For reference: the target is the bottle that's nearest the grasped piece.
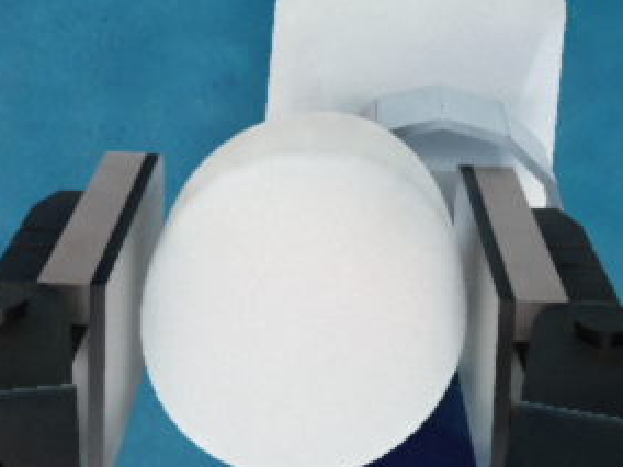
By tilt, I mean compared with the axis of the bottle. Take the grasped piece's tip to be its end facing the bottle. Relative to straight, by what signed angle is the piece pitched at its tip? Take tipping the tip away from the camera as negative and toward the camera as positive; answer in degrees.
-10°
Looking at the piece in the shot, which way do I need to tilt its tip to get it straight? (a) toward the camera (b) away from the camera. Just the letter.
a
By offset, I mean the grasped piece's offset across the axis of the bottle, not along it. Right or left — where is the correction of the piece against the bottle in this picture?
Right
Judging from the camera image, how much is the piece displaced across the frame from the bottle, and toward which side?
16 mm toward the left
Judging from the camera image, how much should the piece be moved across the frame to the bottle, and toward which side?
16 mm toward the right
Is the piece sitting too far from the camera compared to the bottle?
No
